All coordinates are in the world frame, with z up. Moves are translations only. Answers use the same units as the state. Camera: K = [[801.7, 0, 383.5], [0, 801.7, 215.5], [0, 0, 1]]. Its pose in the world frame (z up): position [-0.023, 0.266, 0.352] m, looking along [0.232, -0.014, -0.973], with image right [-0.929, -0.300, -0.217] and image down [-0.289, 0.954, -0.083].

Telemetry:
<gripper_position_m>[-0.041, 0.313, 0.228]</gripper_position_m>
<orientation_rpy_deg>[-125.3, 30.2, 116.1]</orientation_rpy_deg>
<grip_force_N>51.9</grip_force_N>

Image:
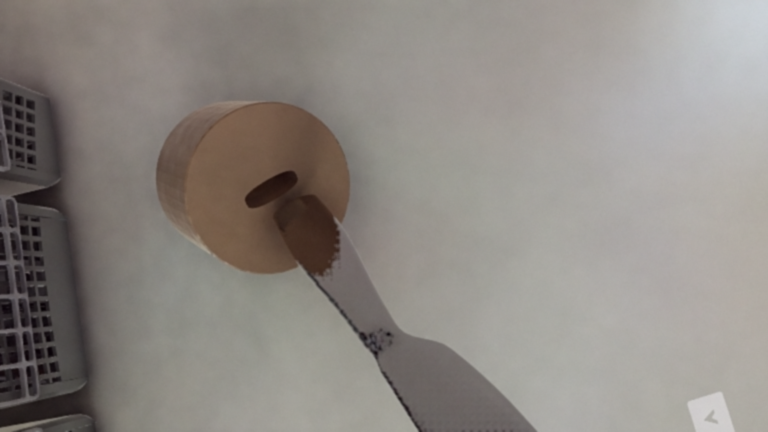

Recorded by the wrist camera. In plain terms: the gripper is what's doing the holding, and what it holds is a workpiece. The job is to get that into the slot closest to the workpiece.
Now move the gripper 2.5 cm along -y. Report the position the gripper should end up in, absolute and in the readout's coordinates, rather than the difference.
[-0.041, 0.288, 0.228]
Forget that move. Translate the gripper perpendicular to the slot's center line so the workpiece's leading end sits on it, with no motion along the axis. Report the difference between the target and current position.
[0.007, -0.003, 0.006]
